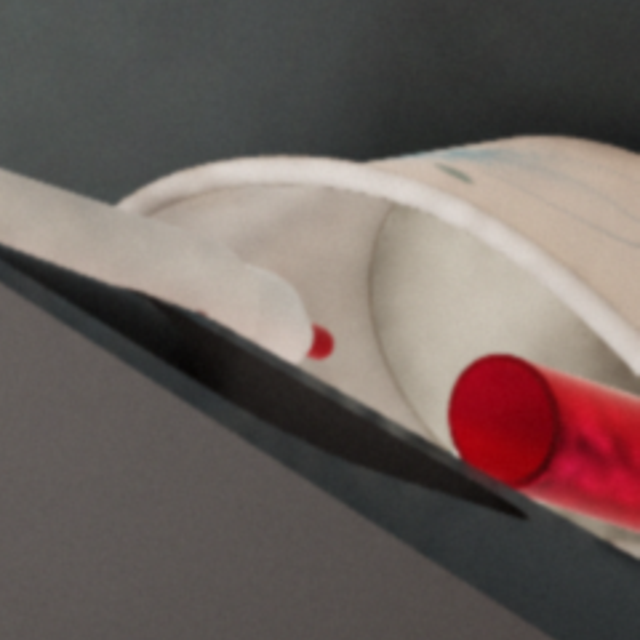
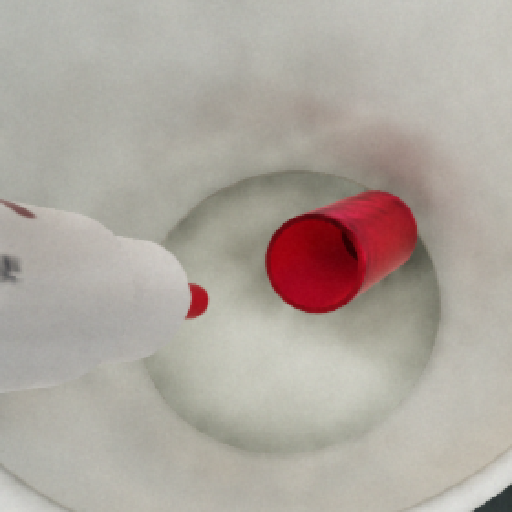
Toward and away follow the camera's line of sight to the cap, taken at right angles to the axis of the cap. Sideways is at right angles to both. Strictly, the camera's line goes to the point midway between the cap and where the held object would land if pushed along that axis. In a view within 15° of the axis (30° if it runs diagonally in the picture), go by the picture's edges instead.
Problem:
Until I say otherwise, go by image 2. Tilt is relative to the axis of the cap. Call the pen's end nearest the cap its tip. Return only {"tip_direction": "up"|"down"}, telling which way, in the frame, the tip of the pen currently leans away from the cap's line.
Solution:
{"tip_direction": "down"}
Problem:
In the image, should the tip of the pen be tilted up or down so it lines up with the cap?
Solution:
up
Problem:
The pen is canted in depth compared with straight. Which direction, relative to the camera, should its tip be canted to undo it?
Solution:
Toward the camera
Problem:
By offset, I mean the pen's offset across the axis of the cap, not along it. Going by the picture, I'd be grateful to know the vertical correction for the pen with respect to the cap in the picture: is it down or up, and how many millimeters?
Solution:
Down, 2.4 mm
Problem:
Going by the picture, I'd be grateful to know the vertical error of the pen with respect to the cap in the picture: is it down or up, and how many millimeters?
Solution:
Up, 2.4 mm
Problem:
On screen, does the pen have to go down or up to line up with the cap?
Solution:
Down
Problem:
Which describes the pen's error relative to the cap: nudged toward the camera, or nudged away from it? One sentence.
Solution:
It's nudged away from the camera.
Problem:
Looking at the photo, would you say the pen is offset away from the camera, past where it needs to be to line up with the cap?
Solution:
Yes
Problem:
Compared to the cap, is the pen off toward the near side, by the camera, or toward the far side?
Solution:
Toward the far side, 0.9 mm.
